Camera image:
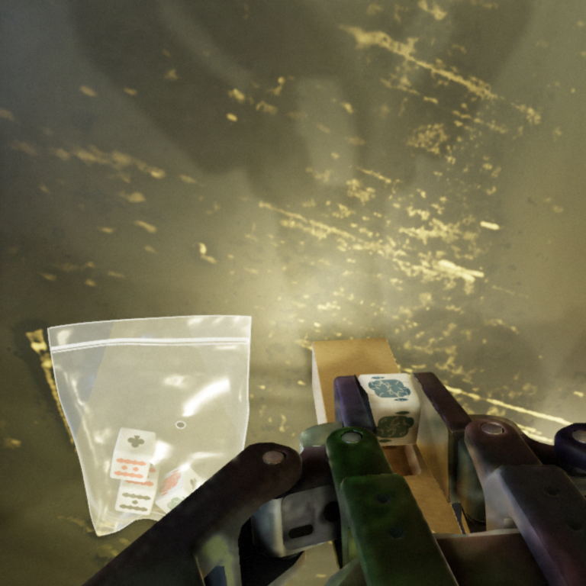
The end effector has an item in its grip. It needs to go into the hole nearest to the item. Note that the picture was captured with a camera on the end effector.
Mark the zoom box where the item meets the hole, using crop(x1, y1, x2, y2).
crop(290, 360, 430, 500)
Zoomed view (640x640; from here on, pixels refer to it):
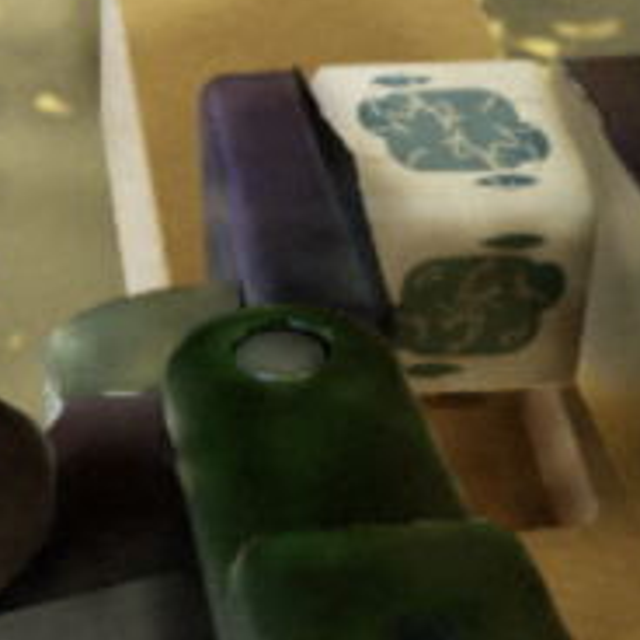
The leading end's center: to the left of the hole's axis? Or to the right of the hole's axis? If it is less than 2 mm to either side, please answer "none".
none
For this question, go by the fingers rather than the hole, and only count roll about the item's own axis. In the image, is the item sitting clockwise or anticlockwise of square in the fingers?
anticlockwise
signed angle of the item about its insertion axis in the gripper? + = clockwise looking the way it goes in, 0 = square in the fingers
-2°
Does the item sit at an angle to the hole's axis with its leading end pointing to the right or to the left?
left
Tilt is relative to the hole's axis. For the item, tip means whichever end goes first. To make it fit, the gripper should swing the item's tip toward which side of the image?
Right
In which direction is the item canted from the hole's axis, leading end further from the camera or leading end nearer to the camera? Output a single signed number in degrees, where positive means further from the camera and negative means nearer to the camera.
-2
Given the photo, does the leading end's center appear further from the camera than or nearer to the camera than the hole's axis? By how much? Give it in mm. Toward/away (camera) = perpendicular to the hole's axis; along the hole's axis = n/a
further, 2.0 mm
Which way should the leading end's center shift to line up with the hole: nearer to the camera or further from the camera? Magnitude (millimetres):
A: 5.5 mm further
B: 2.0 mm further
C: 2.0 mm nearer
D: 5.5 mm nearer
C
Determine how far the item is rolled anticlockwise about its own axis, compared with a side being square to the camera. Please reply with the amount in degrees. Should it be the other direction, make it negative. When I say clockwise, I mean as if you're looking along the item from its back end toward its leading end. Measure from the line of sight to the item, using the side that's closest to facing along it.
18
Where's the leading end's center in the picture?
[432, 314]
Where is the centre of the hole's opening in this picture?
[420, 420]
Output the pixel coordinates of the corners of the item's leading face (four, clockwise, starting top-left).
[295, 240], [518, 231], [580, 394], [339, 405]
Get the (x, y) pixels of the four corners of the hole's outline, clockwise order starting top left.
[251, 324], [529, 307], [605, 525], [298, 545]
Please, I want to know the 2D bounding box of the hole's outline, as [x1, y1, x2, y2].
[251, 307, 605, 545]
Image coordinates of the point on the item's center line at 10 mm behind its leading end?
[447, 199]
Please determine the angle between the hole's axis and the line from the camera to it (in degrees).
45 degrees
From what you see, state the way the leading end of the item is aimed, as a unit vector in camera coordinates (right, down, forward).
[-0.02, 0.88, 0.47]
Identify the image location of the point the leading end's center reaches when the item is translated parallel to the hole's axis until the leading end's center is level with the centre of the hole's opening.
[425, 399]
